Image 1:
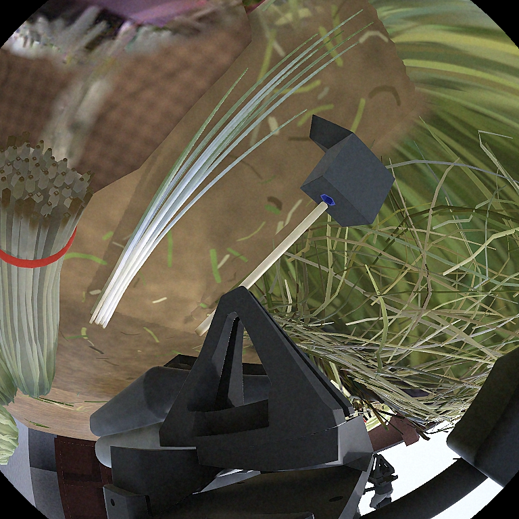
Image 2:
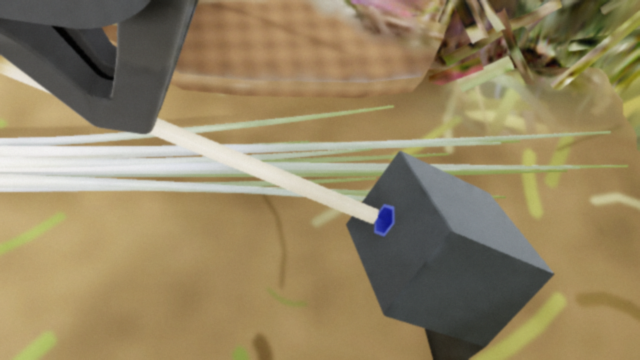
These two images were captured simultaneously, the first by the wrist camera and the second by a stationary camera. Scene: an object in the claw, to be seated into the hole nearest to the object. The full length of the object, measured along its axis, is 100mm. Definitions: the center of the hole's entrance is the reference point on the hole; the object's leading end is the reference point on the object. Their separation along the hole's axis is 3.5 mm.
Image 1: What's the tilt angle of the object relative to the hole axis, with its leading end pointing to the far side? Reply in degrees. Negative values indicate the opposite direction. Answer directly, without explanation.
-1
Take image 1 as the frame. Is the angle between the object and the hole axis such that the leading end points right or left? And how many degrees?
9 deg right
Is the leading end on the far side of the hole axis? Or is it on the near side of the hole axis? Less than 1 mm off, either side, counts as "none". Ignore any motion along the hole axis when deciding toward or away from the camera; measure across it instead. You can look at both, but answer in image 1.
none
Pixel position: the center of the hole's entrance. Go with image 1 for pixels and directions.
[327, 199]
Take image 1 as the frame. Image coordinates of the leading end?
[324, 204]
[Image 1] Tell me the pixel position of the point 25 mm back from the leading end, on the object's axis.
[295, 234]
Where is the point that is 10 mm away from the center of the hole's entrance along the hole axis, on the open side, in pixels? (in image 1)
[319, 213]
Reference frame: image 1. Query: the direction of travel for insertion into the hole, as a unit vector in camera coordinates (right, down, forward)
[0.58, -0.81, 0.09]
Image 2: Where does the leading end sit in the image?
[374, 216]
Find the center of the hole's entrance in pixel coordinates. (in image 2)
[384, 219]
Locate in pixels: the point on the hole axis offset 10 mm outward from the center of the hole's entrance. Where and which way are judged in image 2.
[355, 208]
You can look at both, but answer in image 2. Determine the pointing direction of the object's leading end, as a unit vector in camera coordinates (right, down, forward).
[0.88, 0.37, 0.30]
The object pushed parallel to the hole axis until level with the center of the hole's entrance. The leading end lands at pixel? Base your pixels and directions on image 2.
[384, 220]
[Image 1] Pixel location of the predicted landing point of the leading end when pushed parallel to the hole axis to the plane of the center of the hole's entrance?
[327, 200]
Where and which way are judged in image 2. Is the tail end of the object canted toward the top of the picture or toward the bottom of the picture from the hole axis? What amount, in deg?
0 deg
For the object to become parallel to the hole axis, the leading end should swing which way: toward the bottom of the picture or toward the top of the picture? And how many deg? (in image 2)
0 deg
